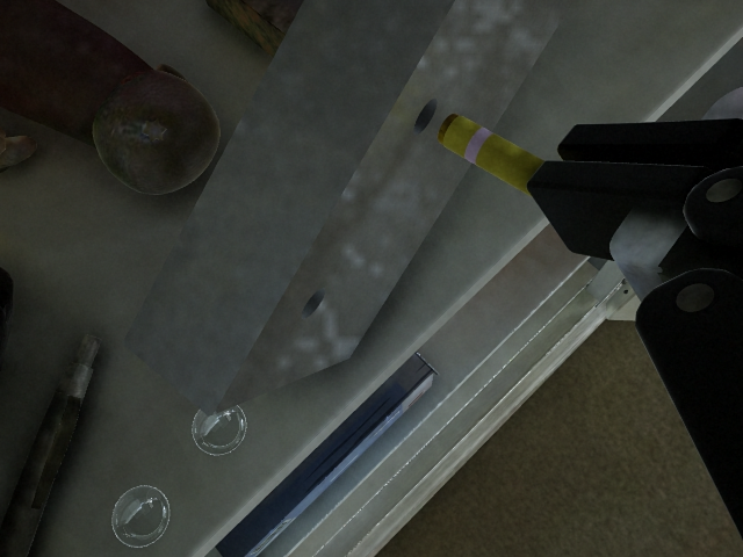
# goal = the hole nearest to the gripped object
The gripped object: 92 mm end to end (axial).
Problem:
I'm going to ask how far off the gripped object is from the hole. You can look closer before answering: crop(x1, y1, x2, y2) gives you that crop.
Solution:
crop(380, 50, 570, 240)
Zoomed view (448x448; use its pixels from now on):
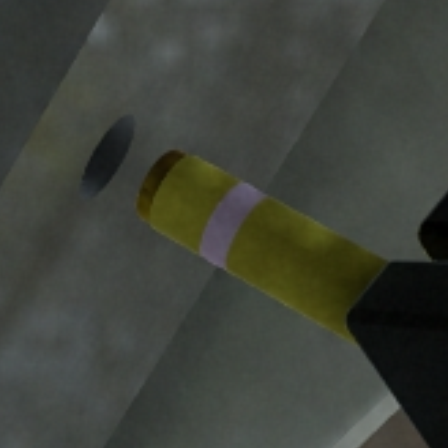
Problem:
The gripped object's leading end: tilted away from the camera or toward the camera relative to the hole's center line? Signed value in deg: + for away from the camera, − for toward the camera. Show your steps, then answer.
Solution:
If it were straight, the gripped object would be seen about 73° from end-on
It's seen about 67° from end-on
Its tail end leans 73 - 67 = 6° toward the camera, so its leading end points away from the camera
So: 6
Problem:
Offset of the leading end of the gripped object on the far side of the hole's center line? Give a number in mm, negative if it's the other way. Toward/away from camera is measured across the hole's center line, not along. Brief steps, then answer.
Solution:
Leading end at (156,182), hole at (107,157)
Gap along the axis ≈ 5.7 mm
Pushed straight in, it lands at (109,154)
Its miss has a component of 0.2 px away from the camera
Scale that way ≈ 3.23 px/mm
Offset = 0.2 / 3.23 = 0.1 mm
So: 0.1
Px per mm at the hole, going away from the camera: 3.2
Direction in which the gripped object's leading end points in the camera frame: [-0.76, -0.54, 0.36]
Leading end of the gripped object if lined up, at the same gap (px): (154,185)
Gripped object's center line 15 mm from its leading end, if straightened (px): (283,258)
